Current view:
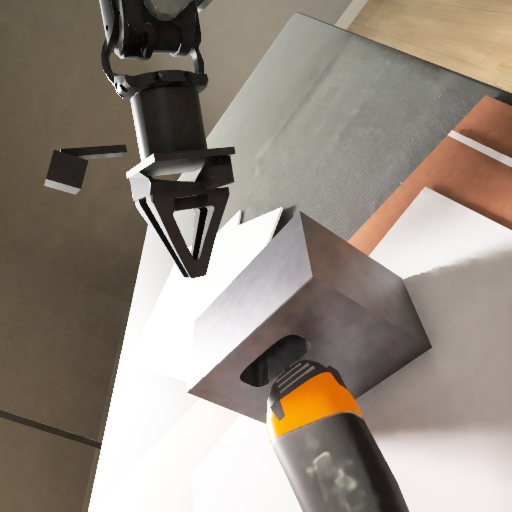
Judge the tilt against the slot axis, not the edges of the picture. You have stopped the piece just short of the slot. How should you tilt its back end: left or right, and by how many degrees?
Left, 12°

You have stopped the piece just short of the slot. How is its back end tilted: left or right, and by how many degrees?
Right, 12°

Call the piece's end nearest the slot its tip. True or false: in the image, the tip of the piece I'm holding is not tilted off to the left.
False

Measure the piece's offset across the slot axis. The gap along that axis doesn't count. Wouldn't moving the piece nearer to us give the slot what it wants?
Yes

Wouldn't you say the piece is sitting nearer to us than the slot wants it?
No

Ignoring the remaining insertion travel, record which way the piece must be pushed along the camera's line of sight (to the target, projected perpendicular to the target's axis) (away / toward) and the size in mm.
Toward, 3.6 mm

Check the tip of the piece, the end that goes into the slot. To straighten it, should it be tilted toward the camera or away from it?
Toward the camera

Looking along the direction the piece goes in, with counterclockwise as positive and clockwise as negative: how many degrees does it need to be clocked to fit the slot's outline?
9°

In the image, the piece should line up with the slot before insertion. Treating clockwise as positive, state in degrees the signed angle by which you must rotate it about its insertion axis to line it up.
-9°

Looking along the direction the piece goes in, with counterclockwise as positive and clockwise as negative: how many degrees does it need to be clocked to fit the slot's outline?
9°

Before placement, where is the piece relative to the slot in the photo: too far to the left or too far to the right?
It's too far to the right.

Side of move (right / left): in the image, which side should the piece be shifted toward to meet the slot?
Left
